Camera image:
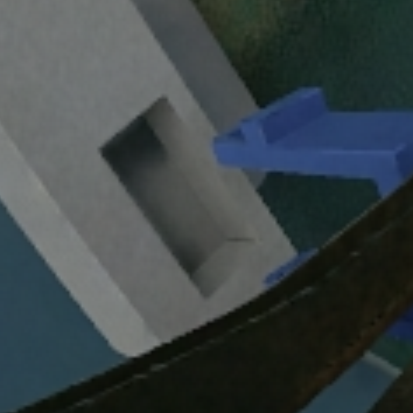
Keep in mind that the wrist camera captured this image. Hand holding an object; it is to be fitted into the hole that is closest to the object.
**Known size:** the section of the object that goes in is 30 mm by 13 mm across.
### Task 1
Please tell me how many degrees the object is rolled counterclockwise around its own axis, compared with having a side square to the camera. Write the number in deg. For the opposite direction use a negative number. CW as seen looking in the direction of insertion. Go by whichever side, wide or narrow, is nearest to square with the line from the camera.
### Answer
34
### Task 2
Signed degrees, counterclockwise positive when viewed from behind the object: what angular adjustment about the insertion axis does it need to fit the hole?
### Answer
+13
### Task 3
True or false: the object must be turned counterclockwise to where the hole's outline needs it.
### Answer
True
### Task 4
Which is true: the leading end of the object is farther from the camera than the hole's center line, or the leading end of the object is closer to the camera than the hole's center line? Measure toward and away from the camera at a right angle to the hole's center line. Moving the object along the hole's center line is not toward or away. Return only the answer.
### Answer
Farther
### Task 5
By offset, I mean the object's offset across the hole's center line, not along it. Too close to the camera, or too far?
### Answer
Too far.
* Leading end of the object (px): (262,208)
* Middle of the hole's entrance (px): (184,199)
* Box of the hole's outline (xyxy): [97, 93, 264, 301]
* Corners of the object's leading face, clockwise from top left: (206,141), (259,113), (314,267), (266,300)
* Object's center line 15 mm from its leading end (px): (319,216)
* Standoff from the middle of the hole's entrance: 7.1 mm
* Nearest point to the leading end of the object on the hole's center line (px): (207,199)
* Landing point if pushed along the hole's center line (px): (238,207)
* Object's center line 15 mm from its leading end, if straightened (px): (320,209)
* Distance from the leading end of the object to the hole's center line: 11.0 mm
